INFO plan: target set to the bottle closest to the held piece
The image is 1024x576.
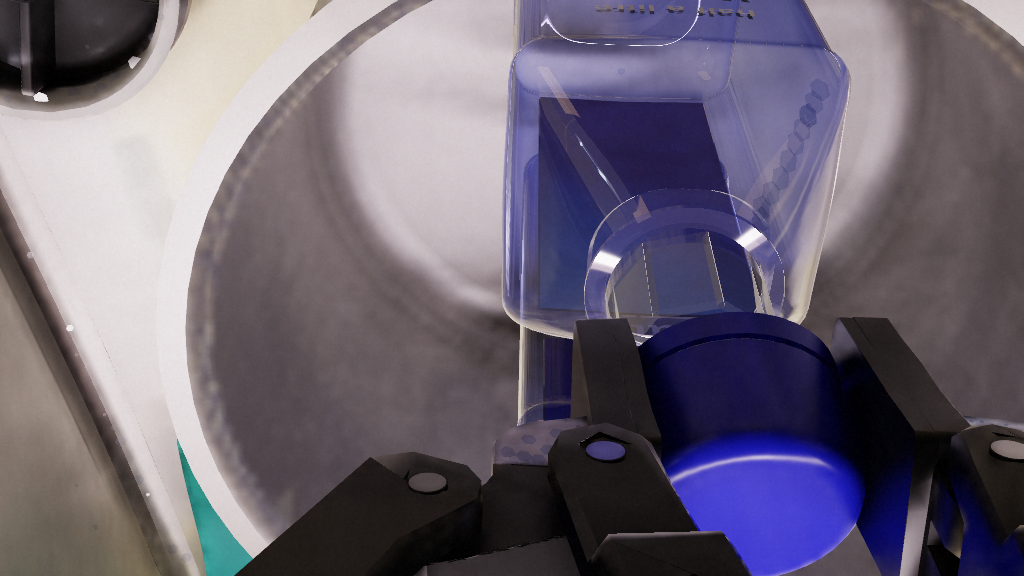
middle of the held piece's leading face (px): [724, 392]
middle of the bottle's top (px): [698, 374]
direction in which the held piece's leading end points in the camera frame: [-0.01, -0.68, 0.73]
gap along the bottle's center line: 0.005 m
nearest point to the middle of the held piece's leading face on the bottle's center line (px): [702, 396]
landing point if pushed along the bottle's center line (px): [719, 370]

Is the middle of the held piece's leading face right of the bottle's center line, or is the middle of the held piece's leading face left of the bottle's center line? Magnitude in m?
right, 0.003 m

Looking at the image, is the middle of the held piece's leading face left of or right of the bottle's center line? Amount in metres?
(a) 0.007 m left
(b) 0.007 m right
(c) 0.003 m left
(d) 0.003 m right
d

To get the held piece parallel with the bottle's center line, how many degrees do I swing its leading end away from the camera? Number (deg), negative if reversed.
10

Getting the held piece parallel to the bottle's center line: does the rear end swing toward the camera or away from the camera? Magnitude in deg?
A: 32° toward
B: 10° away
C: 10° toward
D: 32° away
C
